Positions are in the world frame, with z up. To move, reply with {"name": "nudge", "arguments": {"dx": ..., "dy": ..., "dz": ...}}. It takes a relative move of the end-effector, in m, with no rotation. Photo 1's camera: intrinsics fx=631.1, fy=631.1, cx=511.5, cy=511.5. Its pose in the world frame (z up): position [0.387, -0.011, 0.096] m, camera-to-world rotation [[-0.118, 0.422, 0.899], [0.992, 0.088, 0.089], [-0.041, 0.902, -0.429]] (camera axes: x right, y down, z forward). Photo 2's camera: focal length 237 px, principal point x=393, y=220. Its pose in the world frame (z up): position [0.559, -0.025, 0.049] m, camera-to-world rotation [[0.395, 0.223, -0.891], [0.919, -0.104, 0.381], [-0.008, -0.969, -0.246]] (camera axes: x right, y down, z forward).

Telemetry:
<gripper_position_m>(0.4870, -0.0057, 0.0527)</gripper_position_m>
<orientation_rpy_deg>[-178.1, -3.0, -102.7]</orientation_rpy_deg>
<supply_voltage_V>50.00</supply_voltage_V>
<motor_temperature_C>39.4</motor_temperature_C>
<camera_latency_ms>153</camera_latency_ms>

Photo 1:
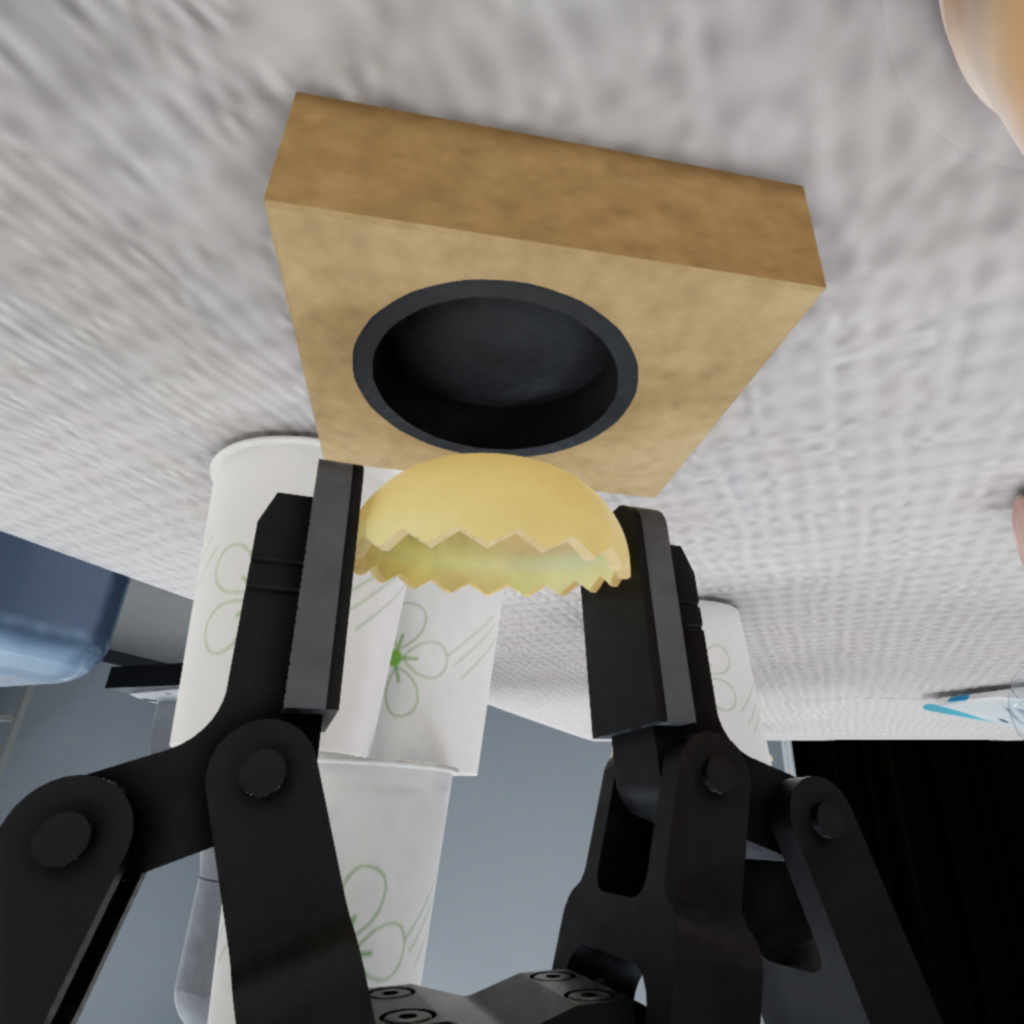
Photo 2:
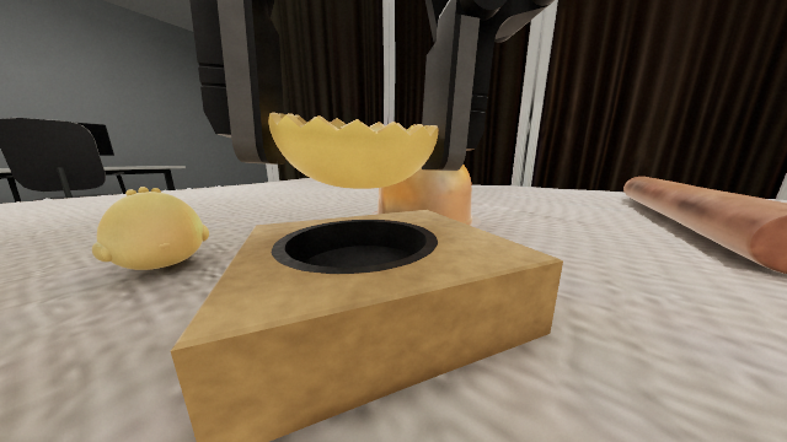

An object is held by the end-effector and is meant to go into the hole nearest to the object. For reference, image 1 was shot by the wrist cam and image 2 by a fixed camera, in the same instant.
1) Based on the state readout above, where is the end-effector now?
(0.4870, -0.0057, 0.0527)

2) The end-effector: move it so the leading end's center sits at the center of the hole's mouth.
{"name": "nudge", "arguments": {"dx": 0.0005, "dy": -0.0006, "dz": -0.0188}}
